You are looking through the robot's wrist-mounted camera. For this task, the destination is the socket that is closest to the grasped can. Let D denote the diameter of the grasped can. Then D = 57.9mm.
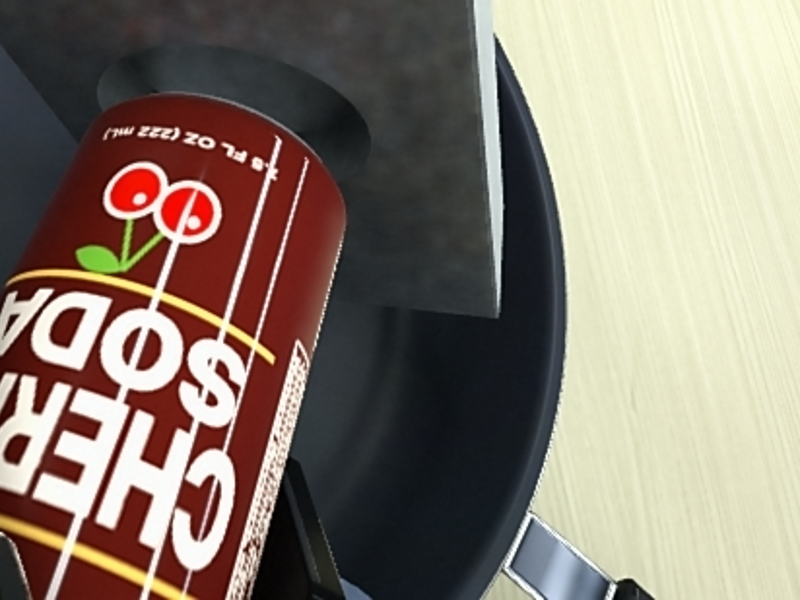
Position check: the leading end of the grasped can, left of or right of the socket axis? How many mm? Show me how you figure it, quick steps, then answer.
Leading end at [219, 168], socket at [232, 126]
Gap along the axis ≈ 9.2 mm
Pushed straight in, it lands at [229, 131]
Its miss has a component of 1.8 px left
Scale that way ≈ 4.56 px/mm
Offset = 1.8 / 4.56 = 0.4 mm
=> left, 0.4 mm
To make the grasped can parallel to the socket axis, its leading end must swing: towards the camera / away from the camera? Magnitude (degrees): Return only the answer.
towards, 6°
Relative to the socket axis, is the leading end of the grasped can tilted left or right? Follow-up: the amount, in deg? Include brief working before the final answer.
Leading end at [219, 168]
50 mm back along its center line: [132, 393]
If it were straight, that would be at [160, 410]
The difference has a component of 30.6 px left
At about 5.55 px/mm, that's 30.6 / 5.55 = 5.5 mm
Its back end leans asin(5.5 / 50) = 6° that way, so its leading end points right
=> right, 6°
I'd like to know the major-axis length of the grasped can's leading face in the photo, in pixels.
241 px
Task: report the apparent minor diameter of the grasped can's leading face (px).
128 px
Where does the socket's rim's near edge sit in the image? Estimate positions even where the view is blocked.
[250, 51]
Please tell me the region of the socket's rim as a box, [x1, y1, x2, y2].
[98, 43, 370, 191]
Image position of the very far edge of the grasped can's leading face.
[205, 224]
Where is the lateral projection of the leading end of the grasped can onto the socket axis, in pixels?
[223, 163]
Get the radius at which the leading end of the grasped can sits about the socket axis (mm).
2.6 mm
